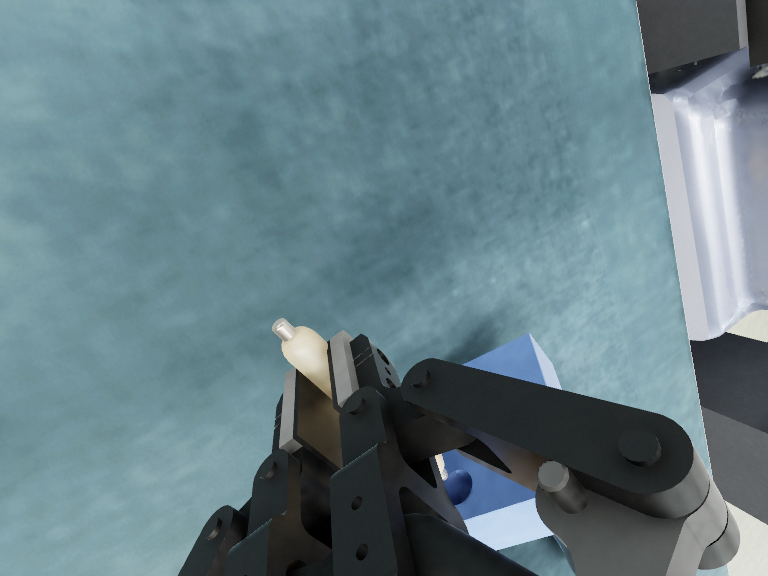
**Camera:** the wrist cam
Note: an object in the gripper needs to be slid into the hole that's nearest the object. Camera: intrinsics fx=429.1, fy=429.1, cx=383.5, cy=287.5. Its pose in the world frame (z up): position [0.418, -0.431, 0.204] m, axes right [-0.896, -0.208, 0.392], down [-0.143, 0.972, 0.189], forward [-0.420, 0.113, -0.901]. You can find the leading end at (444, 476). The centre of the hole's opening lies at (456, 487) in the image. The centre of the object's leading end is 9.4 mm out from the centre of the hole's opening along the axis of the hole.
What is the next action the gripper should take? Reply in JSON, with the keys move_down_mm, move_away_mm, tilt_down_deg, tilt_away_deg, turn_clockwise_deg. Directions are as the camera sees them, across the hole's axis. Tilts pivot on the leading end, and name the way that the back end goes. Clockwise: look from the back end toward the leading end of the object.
{"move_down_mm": -0.2, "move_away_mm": 0.5, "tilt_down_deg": 0, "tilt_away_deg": 1, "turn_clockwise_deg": 0}
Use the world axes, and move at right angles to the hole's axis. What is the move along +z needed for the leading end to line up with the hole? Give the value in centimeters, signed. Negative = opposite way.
-0.05
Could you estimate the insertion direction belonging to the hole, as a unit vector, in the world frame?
[-0.82, 0.58, 0.00]
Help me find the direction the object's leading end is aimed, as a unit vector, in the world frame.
[-0.81, 0.58, -0.02]
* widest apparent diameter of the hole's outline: 37 px
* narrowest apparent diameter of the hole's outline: 29 px
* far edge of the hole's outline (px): (446, 477)
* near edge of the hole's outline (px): (467, 497)
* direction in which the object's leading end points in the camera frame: [0.60, 0.68, 0.43]
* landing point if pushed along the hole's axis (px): (457, 488)
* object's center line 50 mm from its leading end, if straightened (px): (369, 408)
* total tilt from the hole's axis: 1°
